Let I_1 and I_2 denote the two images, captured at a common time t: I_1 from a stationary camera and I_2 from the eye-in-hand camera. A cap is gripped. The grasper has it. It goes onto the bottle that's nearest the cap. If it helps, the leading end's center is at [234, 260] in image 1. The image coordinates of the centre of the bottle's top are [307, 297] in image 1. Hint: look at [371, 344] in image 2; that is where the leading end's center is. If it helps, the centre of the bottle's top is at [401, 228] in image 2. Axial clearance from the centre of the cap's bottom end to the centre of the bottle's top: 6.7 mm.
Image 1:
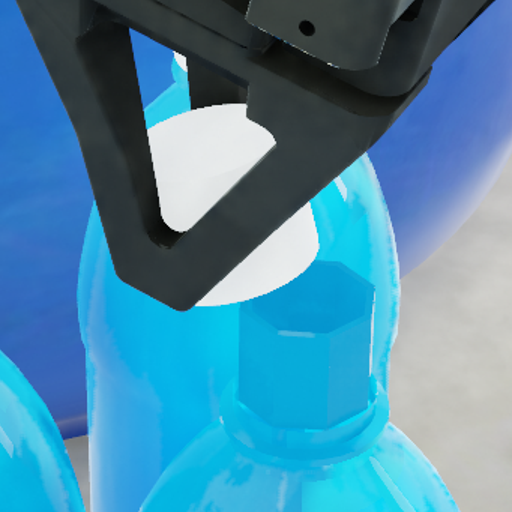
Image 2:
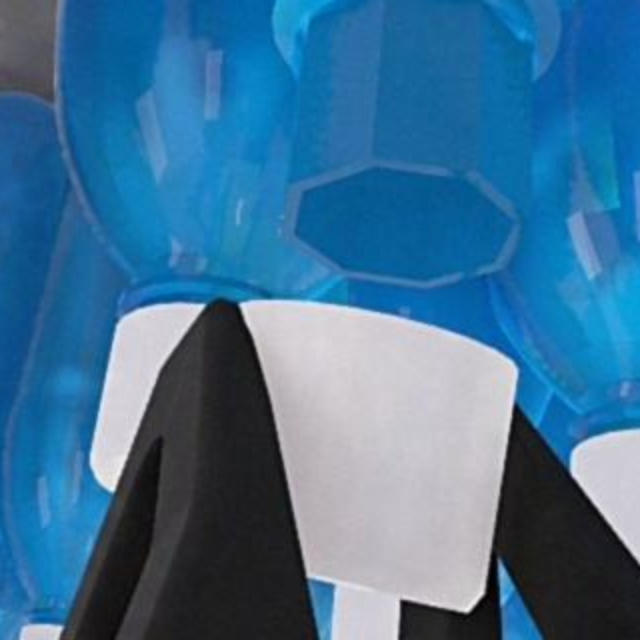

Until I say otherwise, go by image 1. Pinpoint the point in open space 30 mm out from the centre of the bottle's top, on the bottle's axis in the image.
[311, 157]

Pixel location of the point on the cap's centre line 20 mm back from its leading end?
[208, 162]

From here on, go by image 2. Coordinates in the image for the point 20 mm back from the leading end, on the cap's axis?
[333, 537]

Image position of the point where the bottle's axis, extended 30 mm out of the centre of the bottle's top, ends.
[382, 529]

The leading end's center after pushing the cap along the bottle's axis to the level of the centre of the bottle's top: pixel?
[375, 287]

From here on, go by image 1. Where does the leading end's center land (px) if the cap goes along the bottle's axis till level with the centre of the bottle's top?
[234, 290]

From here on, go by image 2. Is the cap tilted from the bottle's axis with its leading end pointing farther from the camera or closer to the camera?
closer

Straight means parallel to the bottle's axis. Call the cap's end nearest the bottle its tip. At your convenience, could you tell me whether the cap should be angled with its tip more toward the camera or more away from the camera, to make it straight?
Away

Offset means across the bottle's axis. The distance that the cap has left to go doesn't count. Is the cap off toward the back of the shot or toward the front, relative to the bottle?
Toward the back

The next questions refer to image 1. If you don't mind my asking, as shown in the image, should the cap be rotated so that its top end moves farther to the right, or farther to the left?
Its top end should move 14° farther to the right.

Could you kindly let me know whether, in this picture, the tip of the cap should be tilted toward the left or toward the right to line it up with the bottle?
The tip should be tilted toward the left.

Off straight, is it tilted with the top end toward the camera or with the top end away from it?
Top away

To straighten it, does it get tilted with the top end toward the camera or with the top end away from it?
Top toward
